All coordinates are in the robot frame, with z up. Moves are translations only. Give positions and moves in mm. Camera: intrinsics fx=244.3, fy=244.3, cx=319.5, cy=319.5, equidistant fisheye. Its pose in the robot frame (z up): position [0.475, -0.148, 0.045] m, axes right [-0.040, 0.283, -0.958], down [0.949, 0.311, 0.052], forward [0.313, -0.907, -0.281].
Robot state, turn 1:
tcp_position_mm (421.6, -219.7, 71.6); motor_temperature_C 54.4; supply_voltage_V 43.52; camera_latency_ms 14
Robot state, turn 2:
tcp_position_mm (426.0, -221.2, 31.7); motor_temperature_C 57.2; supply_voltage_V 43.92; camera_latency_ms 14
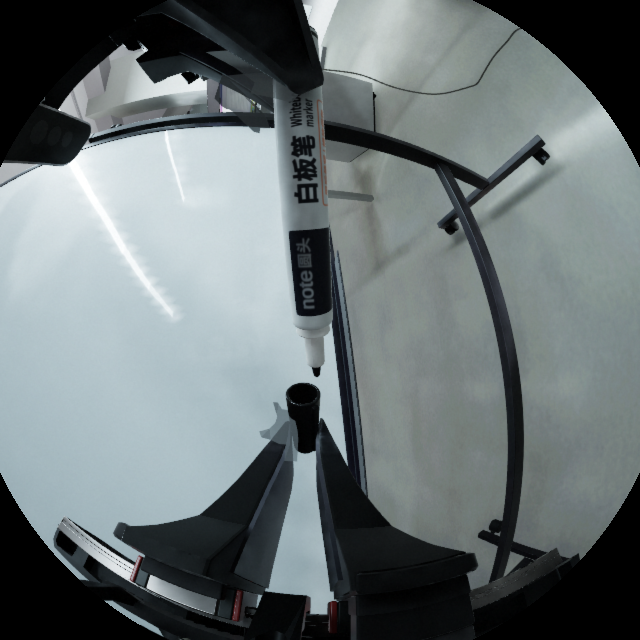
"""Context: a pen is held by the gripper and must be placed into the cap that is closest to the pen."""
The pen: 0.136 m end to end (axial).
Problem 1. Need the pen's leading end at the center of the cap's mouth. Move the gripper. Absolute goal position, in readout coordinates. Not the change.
(429.9, -215.8, 39.0)
